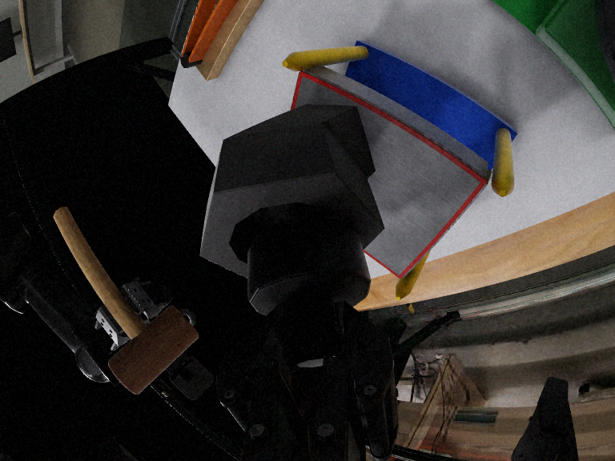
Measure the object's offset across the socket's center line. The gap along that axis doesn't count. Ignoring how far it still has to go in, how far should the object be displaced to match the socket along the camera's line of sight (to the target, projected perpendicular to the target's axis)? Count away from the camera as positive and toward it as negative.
-3.7 mm

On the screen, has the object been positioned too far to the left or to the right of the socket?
It has been positioned too far to the right.

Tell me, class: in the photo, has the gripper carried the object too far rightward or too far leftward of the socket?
It has carried it too far rightward.
